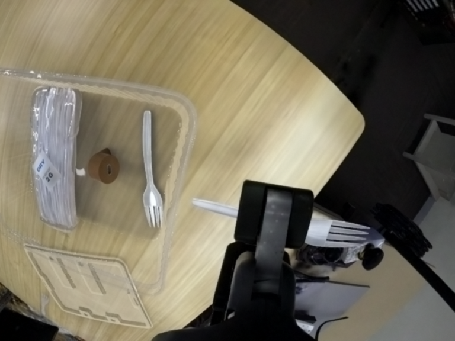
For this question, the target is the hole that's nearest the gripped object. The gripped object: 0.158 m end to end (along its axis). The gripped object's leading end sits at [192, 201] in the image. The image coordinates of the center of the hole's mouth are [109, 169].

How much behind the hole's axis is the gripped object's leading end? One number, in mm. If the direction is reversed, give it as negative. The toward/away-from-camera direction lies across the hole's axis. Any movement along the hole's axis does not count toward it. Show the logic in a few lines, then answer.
Leading end at [192, 201], hole at [109, 169]
Gap along the axis ≈ 113.4 mm
Pushed straight in, it lands at [110, 177]
Its miss has a component of 2.7 px away from the viewer
Scale that way ≈ 0.6 px/mm
Offset = 2.7 / 0.6 = 4.5 mm
=> 4.5
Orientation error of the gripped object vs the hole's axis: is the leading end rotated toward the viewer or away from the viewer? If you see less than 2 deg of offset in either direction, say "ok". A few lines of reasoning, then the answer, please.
If it were straight, the gripped object would be seen about 65° from end-on
It's seen about 65° from end-on
Its back end leans 65 - 65 = 0°
=> ok
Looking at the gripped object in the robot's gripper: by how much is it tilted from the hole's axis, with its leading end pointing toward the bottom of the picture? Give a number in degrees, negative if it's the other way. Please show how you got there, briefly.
Leading end at [192, 201]
50 mm back along its center line: [244, 213]
If it were straight, that would be at [244, 214]
The difference has a component of 1.1 px toward the top of the picture
At about 1.17 px/mm, that's 1.1 / 1.17 = 0.9 mm
Its back end leans asin(0.9 / 50) = 1° that way, so its leading end points toward the bottom of the picture
=> 1
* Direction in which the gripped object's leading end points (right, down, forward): [-0.94, -0.16, 0.29]
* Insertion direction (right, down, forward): [-0.94, -0.18, 0.30]
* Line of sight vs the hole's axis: 42 deg
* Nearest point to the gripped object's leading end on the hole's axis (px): [192, 192]
